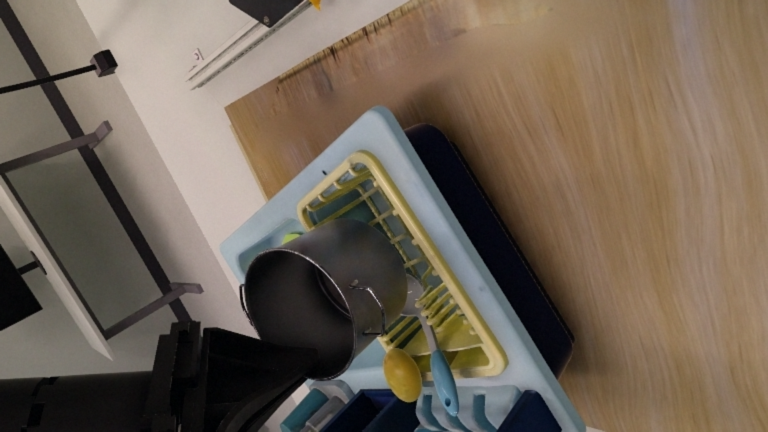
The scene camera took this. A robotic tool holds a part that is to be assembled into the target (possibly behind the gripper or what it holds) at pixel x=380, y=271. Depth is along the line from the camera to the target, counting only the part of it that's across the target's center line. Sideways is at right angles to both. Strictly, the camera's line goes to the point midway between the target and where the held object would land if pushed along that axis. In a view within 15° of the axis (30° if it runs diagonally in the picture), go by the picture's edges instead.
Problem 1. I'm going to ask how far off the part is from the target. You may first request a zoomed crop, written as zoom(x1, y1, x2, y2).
zoom(210, 60, 570, 420)
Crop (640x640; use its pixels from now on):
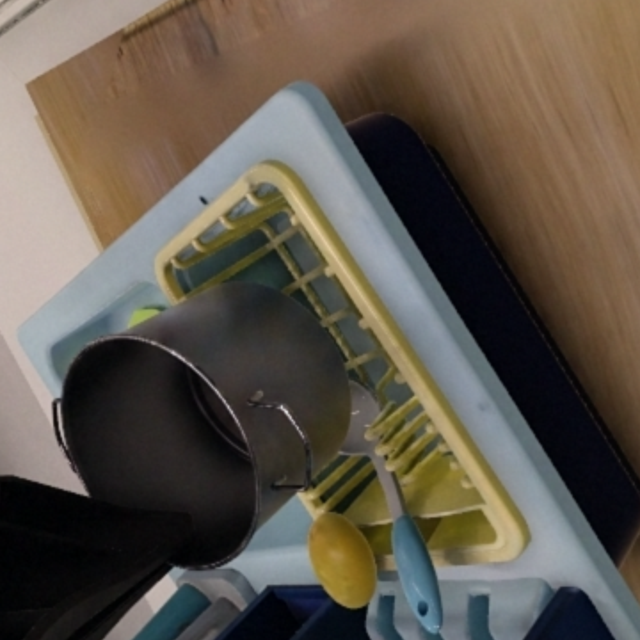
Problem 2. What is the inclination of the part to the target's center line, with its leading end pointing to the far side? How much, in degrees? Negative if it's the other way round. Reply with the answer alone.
16
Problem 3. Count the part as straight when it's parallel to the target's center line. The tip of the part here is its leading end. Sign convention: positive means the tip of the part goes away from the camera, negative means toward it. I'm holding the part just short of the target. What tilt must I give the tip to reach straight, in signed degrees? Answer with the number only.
-16
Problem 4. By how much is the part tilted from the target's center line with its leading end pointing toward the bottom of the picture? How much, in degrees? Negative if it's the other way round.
1
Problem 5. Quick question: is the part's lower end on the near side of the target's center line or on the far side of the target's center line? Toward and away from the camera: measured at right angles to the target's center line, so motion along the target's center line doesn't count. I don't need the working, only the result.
Far side
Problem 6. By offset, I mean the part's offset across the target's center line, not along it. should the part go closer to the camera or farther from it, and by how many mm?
closer to the camera, 2.5 mm
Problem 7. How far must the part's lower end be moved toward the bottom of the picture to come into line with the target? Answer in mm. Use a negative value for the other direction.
9.3
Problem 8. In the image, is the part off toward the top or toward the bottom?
Top
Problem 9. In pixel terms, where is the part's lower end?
(263, 378)
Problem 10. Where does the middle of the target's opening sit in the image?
(302, 375)
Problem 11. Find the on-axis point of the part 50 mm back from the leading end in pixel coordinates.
(191, 428)
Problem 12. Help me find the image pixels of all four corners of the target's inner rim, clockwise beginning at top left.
(155, 271), (269, 173), (488, 507), (327, 531)
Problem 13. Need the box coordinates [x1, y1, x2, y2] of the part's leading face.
[183, 281, 353, 470]
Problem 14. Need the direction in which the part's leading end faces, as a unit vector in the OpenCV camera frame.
[0.52, -0.30, 0.80]
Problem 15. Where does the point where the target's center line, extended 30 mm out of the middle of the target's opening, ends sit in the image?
(255, 412)
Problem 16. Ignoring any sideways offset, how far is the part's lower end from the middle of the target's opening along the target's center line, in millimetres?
15.2 mm
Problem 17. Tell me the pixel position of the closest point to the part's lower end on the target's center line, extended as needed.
(278, 393)
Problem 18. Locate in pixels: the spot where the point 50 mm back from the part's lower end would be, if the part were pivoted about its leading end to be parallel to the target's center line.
(177, 443)
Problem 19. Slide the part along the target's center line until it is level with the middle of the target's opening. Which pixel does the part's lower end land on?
(287, 360)
